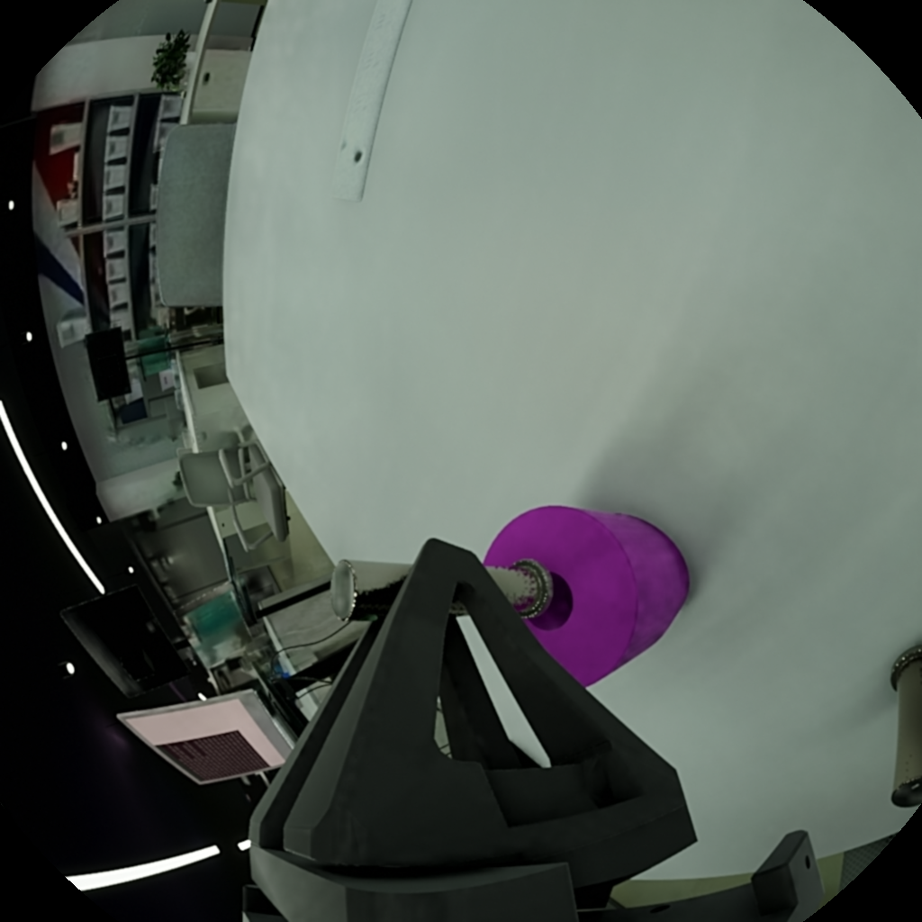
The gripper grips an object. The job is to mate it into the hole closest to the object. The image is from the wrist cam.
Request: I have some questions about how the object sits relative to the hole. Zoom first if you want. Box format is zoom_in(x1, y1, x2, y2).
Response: zoom_in(340, 420, 730, 810)
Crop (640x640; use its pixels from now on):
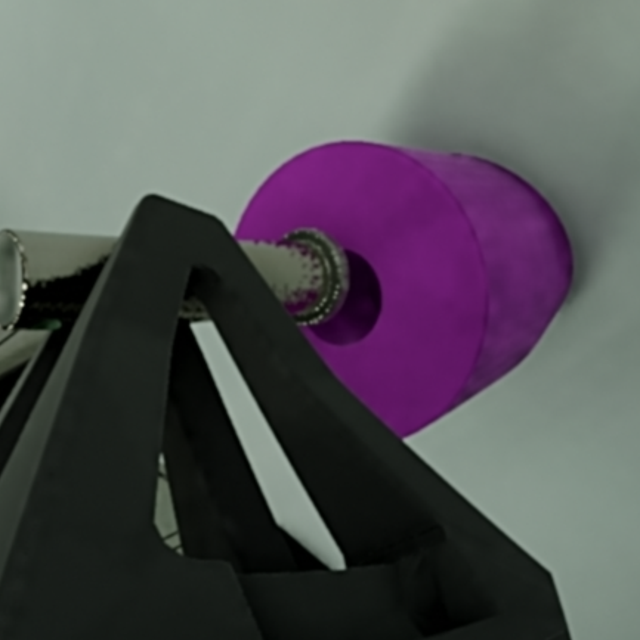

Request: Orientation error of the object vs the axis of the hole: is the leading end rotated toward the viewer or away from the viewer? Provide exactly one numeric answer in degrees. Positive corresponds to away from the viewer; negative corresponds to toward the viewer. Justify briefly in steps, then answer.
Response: Leading end at (311, 276)
50 mm back along its center line: (92, 281)
If it were straight, that would be at (103, 296)
The difference has a component of 10.5 px away from the viewer
At about 3.94 px/mm, that's 10.5 / 3.94 = 2.7 mm
Its tail end leans asin(2.7 / 50) = 3° that way, so its leading end points toward the viewer
=> -3

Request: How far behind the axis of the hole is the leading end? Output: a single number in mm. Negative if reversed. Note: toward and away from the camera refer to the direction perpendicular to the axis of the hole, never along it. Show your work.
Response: Leading end at (311, 276), hole at (338, 297)
Gap along the axis ≈ 17.6 mm
Pushed straight in, it lands at (359, 270)
Its miss has a component of 24.3 px toward the viewer
Scale that way ≈ 3.77 px/mm
Offset = 24.3 / 3.77 = 6.4 mm
=> -6.4

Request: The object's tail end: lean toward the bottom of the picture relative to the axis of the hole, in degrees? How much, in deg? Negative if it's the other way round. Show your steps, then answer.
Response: Leading end at (311, 276)
50 mm back along its center line: (92, 281)
If it were straight, that would be at (103, 296)
The difference has a component of 15.8 px toward the top of the picture
At about 6.74 px/mm, that's 15.8 / 6.74 = 2.3 mm
Its tail end leans asin(2.3 / 50) = 3° that way, so its leading end points toward the bottom of the picture
=> -3

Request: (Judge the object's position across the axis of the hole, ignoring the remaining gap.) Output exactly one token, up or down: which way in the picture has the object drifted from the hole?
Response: up

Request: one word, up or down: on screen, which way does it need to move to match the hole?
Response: down
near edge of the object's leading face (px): (350, 269)
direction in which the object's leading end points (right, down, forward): [0.76, 0.19, 0.62]
